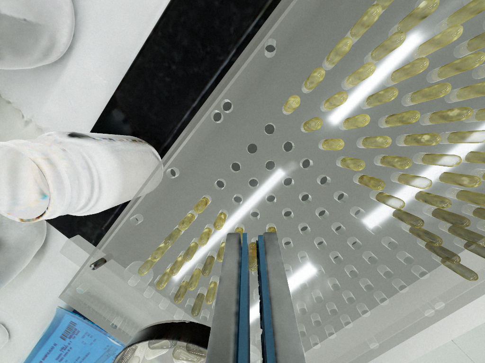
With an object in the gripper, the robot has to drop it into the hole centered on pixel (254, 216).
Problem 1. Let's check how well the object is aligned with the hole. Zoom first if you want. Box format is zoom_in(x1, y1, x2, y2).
zoom_in(200, 190, 310, 300)
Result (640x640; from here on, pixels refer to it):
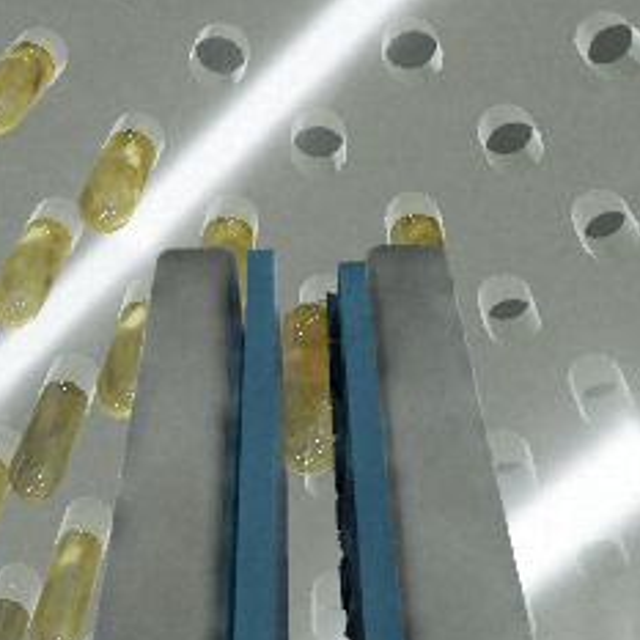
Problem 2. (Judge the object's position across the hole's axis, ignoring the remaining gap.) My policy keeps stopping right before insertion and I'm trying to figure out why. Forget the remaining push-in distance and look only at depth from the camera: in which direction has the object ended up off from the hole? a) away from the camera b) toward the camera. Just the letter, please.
a
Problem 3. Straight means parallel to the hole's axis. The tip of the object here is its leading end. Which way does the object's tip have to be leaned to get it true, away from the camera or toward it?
Toward
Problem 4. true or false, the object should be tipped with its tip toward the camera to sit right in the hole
true
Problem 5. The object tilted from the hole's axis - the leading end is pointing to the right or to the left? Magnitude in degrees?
0 degrees
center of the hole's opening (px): (318, 152)
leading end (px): (310, 318)
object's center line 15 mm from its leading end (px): (308, 419)
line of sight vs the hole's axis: 25 degrees
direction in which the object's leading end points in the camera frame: [0.08, -0.16, 0.98]
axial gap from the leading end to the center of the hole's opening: 18.8 mm
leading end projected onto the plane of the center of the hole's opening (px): (312, 221)
